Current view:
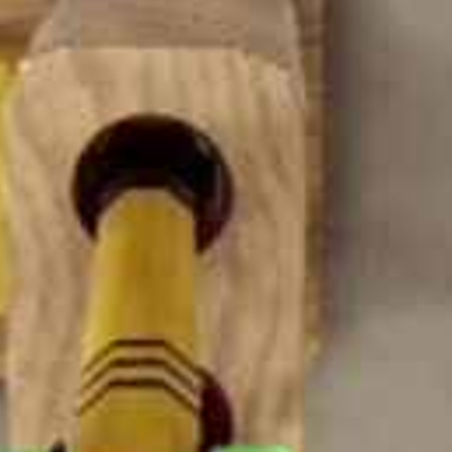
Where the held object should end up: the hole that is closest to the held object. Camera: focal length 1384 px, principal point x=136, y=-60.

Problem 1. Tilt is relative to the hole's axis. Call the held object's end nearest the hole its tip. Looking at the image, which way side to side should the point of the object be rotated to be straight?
Right

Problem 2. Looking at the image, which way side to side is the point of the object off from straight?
Left

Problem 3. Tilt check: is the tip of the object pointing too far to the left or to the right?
left

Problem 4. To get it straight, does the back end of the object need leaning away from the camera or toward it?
Toward the camera
